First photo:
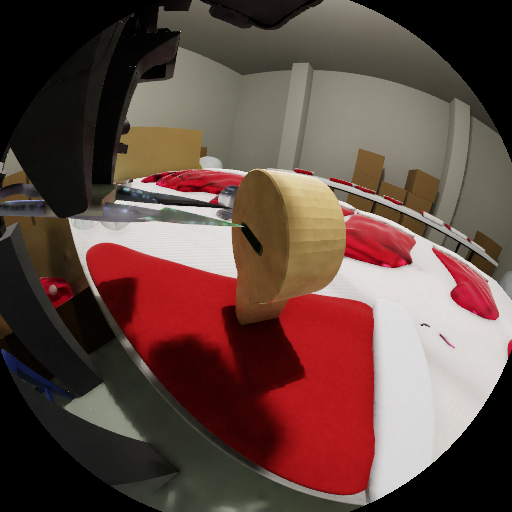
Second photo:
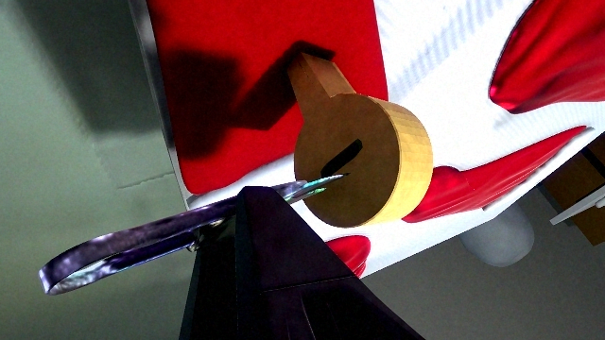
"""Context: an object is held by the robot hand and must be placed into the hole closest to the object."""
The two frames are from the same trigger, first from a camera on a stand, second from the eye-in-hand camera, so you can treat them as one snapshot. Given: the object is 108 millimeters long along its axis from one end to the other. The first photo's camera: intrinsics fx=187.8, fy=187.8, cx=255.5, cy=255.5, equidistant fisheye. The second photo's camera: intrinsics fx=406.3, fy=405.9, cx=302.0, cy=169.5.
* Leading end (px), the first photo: [240, 217]
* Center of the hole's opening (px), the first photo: [250, 236]
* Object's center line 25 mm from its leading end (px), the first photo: [175, 207]
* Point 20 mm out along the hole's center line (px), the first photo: [202, 239]
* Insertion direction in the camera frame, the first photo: [0.91, -0.09, 0.40]
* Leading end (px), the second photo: [339, 180]
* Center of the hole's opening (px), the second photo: [340, 160]
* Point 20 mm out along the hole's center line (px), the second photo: [308, 158]
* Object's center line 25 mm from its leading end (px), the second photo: [300, 193]
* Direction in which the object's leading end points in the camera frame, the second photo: [0.62, -0.17, 0.76]
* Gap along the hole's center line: 5.8 mm
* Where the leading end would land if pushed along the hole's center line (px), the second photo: [348, 180]
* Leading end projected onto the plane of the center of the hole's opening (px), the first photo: [254, 217]
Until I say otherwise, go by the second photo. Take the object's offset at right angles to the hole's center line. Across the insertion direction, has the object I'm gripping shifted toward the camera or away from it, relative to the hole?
It has shifted toward the camera.
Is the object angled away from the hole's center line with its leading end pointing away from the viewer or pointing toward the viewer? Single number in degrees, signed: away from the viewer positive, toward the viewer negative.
5
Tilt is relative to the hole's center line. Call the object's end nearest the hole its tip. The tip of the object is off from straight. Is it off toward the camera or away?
away
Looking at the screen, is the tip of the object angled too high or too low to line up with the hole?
Too high
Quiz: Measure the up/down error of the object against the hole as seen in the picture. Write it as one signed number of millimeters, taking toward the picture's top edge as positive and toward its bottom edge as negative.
-8.1 mm
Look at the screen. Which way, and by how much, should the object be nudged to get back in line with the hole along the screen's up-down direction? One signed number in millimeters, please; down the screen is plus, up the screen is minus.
-8.1 mm
